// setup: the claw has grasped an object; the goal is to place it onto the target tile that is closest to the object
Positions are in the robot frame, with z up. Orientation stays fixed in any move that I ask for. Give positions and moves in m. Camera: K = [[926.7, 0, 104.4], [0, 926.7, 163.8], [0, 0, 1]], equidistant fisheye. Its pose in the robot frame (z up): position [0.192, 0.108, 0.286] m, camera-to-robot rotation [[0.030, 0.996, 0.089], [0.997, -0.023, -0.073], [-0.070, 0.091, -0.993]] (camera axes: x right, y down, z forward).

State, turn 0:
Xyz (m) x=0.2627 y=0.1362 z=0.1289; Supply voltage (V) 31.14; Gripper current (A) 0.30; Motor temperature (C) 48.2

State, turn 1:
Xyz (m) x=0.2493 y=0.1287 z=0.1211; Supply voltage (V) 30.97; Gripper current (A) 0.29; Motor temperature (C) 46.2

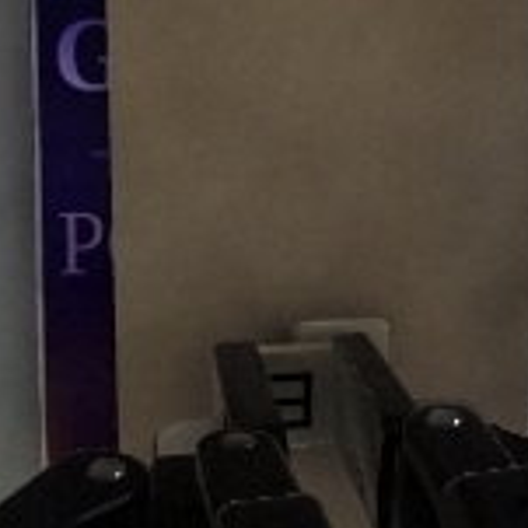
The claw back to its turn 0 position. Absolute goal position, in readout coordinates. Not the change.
x=0.2627 y=0.1362 z=0.1289
